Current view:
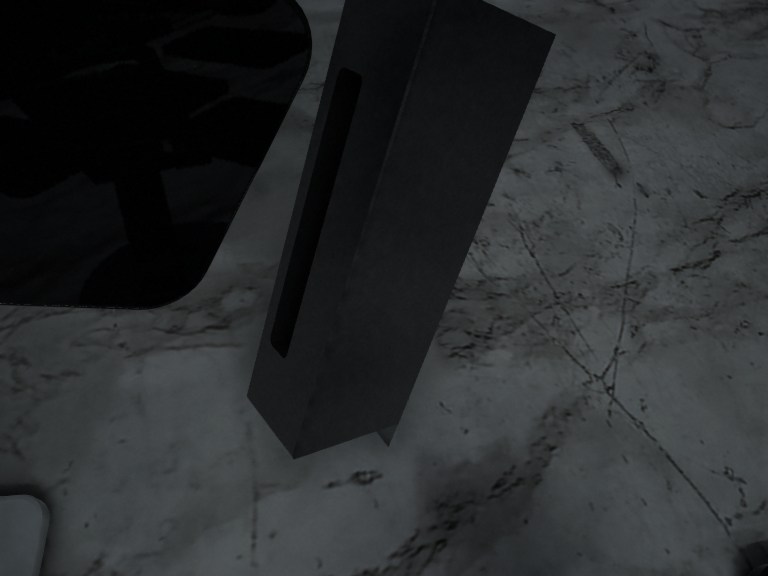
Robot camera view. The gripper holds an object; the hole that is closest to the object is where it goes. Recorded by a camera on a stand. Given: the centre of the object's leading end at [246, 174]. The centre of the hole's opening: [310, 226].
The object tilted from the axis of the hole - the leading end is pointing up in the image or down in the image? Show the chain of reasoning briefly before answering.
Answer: Leading end at [246, 174]
30 mm back along its center line: [102, 135]
If it were straight, that would be at [94, 163]
The difference has a component of 27.7 px up in the image
At about 5.87 px/mm, that's 27.7 / 5.87 = 4.7 mm
Its tail end leans asin(4.7 / 30) = 9° that way, so its leading end points down in the image
Answer: down

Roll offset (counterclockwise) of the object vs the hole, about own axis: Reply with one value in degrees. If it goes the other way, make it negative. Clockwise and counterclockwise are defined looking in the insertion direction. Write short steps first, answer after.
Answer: Across its leading end, its midline runs from [192, 282] to [309, 46]
Matched to the hole, that would run from [200, 292] to [298, 40]
So it's rolled about 8° clockwise
Answer: -8

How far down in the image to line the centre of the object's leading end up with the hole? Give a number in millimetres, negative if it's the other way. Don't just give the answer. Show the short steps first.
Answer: Leading end at [246, 174], hole at [310, 226]
Gap along the axis ≈ 16.2 mm
Pushed straight in, it lands at [308, 179]
Its miss has a component of 47.5 px up in the image
Scale that way ≈ 4.3 px/mm
Offset = 47.5 / 4.3 = 11.0 mm
Answer: 11.0

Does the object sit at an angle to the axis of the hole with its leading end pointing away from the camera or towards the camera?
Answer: away

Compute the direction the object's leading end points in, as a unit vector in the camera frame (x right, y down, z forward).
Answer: [0.63, 0.07, 0.77]

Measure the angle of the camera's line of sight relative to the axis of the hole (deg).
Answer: 54 degrees

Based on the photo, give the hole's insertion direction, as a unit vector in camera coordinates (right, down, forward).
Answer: [0.73, -0.08, 0.68]

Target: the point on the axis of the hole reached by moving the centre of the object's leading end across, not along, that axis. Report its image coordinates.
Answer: [248, 226]
